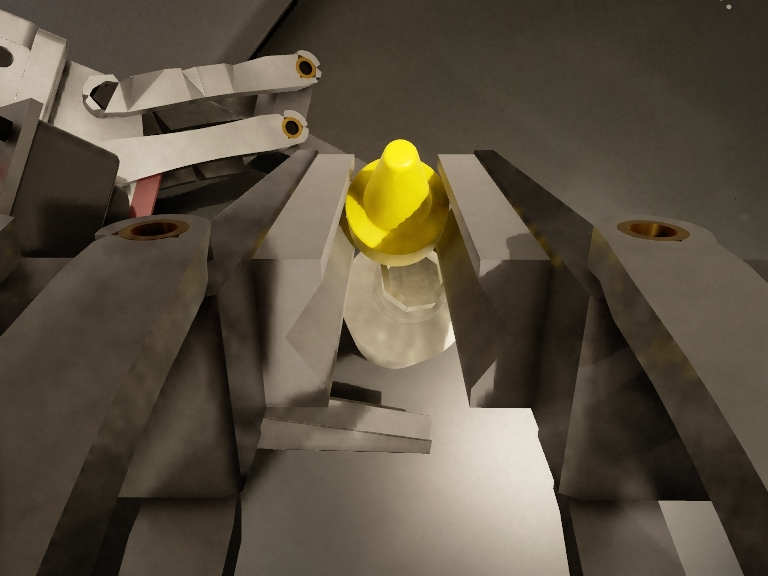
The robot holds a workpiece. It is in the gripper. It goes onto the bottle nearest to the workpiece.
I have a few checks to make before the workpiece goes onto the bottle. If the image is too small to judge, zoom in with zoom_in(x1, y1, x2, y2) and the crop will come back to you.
zoom_in(350, 120, 630, 400)
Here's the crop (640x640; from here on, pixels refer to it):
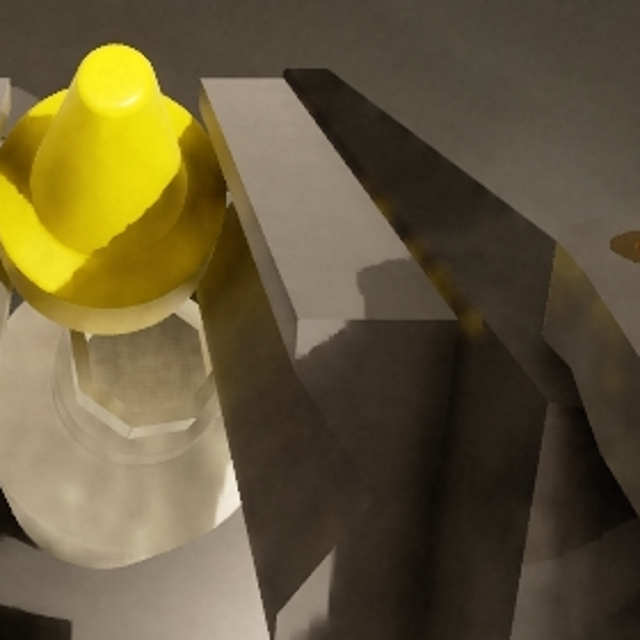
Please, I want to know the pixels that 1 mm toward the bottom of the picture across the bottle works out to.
10.7
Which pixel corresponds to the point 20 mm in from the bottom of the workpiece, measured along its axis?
[110, 153]
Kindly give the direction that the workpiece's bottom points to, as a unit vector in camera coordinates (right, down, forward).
[0.00, 0.19, 0.98]
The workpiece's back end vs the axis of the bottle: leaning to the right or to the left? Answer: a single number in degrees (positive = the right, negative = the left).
-1
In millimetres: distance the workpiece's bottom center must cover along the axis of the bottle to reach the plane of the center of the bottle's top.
Unclear from nearly end-on: about 0 to 6 mm. A look from the side would settle it.
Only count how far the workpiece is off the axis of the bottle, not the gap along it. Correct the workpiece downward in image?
Yes
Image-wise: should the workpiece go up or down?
Down
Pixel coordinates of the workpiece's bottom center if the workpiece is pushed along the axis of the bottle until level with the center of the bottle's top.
[104, 236]
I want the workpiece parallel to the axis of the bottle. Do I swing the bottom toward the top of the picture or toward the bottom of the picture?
up
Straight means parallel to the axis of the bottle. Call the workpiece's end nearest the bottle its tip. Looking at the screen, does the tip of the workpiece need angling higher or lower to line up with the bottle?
Higher
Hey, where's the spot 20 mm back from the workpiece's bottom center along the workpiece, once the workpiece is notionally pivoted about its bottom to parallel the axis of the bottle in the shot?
[116, 161]
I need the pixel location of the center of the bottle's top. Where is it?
[150, 346]
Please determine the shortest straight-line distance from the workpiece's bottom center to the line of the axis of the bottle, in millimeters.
11.3 mm
